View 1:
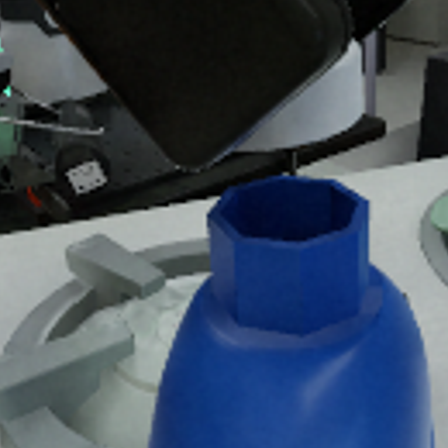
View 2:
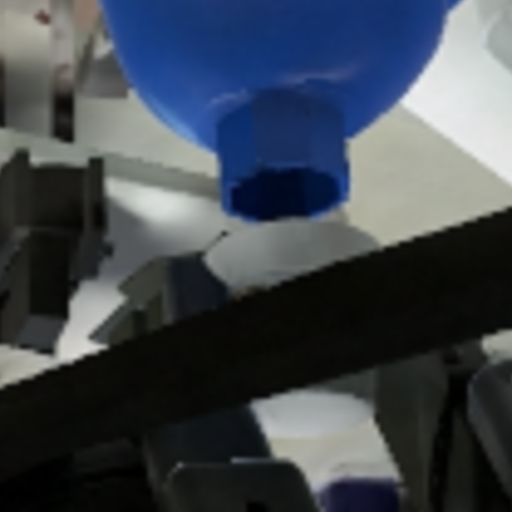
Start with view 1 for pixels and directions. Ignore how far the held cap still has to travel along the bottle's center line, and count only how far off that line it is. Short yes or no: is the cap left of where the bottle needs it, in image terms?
Yes
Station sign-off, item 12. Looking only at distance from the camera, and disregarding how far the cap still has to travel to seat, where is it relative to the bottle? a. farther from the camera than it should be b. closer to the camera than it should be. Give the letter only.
a
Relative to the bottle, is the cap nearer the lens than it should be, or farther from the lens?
Farther
